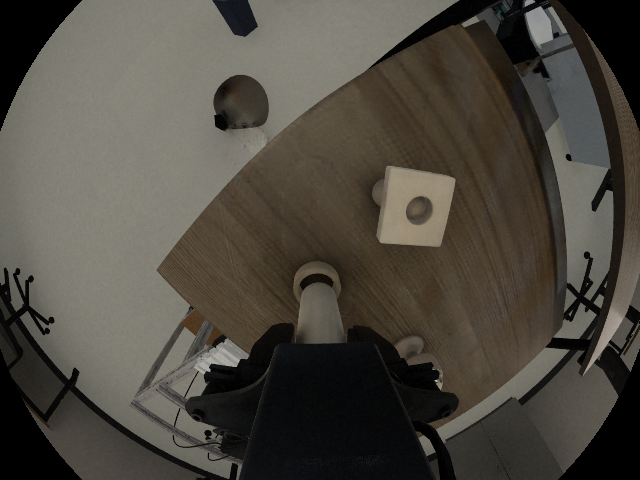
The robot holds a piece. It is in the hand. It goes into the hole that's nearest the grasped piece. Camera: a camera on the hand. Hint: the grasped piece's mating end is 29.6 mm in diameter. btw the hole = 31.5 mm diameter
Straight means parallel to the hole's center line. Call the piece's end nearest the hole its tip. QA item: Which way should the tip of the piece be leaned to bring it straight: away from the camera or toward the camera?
The tip should be leaned 9.5° toward the camera.
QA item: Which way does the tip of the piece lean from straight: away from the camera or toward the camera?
The tip leans 9.5° away from the camera.
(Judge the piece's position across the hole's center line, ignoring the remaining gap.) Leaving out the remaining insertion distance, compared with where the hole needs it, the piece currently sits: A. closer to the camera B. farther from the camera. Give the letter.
B
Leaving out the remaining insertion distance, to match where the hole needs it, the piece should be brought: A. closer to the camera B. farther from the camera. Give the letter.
A
